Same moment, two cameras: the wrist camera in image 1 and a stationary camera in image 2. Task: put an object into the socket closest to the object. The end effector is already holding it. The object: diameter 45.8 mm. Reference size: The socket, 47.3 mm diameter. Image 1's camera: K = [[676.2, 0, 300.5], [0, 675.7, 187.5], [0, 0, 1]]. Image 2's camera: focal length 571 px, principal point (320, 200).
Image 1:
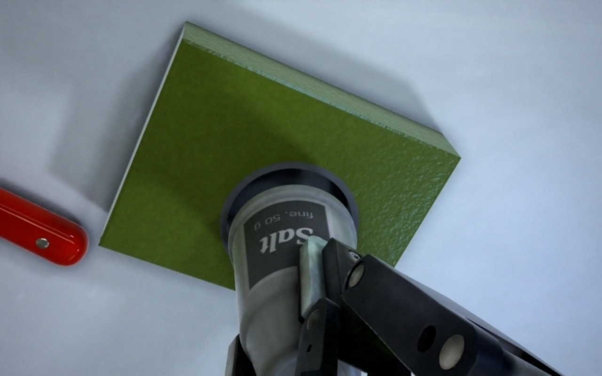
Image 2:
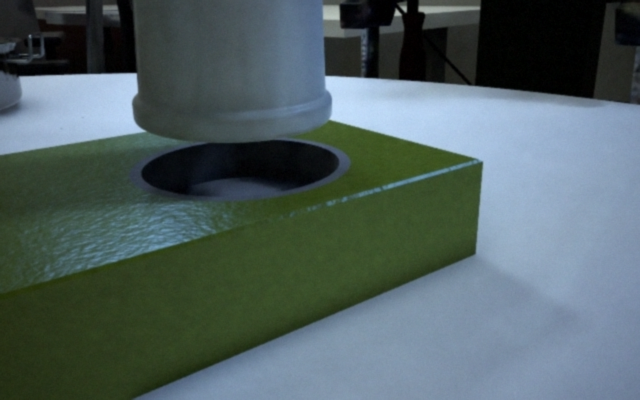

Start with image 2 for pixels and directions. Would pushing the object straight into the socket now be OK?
No. Swing the object's back end 2 deg away from the camera, pivoting on its leading end. Shift the object 0.9 mm right. Then push it straight in.
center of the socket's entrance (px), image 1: (289, 225)
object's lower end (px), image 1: (292, 238)
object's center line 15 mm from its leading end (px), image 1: (295, 262)
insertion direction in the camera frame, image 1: [-0.10, -0.44, 0.89]
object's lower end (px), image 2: (235, 116)
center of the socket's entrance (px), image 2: (242, 163)
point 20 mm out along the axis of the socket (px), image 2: (236, 80)
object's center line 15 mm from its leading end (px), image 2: (232, 52)
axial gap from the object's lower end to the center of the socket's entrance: 11.4 mm
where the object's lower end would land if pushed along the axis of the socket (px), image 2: (238, 163)
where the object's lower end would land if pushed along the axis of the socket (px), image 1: (289, 223)
